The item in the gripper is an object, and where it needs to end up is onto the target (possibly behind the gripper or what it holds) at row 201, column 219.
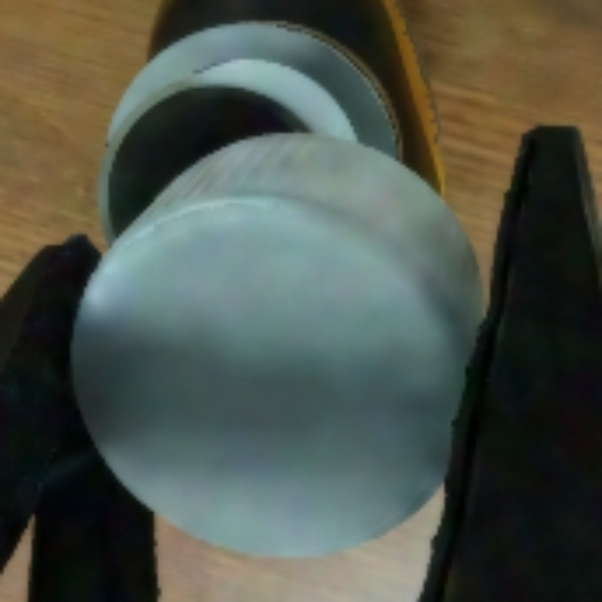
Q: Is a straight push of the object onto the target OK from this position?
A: No. Swing the object's rear end 3 degrees to the right and 7 degrees toward the top of the picture, pivoting on its leading end. Shift the object 8 mm to the left and 8 mm toward the top of the picture. Then slide it straight on.
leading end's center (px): (304, 306)
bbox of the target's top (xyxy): [95, 74, 346, 323]
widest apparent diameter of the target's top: 255 px
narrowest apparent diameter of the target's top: 242 px
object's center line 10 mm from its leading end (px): (279, 356)
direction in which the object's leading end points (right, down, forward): [0.24, -0.19, 0.95]
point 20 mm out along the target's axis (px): (163, 253)
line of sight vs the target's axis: 15 degrees
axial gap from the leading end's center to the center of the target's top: 4 mm
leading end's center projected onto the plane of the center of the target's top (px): (310, 293)
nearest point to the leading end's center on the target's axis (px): (209, 211)
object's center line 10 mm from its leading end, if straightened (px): (287, 342)
